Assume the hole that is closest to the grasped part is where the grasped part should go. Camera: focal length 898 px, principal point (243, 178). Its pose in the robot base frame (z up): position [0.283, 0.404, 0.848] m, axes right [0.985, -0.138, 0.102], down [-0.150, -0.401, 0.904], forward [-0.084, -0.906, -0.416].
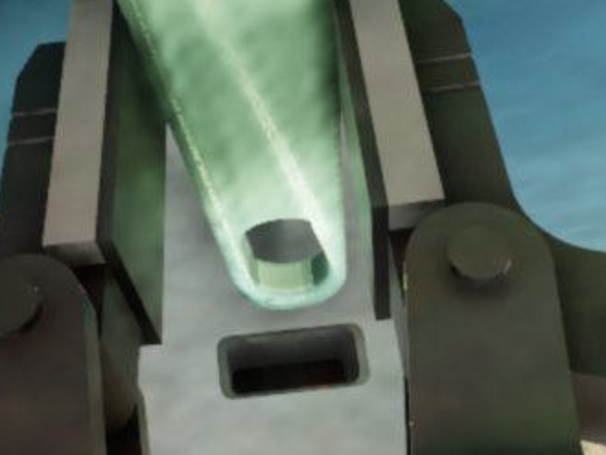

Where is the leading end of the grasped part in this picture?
(292, 293)

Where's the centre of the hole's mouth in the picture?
(292, 360)

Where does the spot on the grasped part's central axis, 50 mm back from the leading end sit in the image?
(260, 99)

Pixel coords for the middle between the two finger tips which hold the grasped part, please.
(241, 66)

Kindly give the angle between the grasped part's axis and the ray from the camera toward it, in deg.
30 deg

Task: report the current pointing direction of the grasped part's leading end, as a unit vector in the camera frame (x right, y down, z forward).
[0.13, 0.60, 0.79]

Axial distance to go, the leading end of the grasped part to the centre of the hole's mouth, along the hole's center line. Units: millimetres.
Unclear when looking along the axis: about 0 to 13 mm. A look from the side would help.

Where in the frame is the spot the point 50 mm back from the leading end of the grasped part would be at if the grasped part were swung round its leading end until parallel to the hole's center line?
(302, 171)

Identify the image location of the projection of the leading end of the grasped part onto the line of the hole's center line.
(293, 355)

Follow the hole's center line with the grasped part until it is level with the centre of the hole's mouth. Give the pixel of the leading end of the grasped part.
(291, 299)

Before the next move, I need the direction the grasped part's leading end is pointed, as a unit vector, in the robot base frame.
[-0.03, -0.97, 0.23]

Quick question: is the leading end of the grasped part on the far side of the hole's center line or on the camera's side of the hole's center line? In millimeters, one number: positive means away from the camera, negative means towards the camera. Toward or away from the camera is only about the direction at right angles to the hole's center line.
10.8

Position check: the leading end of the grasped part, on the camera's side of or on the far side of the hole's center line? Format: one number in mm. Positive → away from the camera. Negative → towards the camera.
10.8

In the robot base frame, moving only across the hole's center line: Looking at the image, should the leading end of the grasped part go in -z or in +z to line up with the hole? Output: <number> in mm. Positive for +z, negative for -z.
10.7

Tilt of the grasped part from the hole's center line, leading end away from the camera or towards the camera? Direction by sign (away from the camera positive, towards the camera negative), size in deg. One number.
-12

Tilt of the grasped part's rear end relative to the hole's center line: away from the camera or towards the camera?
away

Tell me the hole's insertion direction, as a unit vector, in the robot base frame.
[-0.11, -0.99, 0.00]

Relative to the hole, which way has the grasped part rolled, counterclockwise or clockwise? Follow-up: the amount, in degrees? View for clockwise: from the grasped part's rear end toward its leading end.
clockwise, 2 deg

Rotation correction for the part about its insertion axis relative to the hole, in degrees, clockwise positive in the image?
-2

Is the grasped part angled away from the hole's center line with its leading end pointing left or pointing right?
right

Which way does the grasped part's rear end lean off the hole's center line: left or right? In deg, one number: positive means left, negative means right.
7
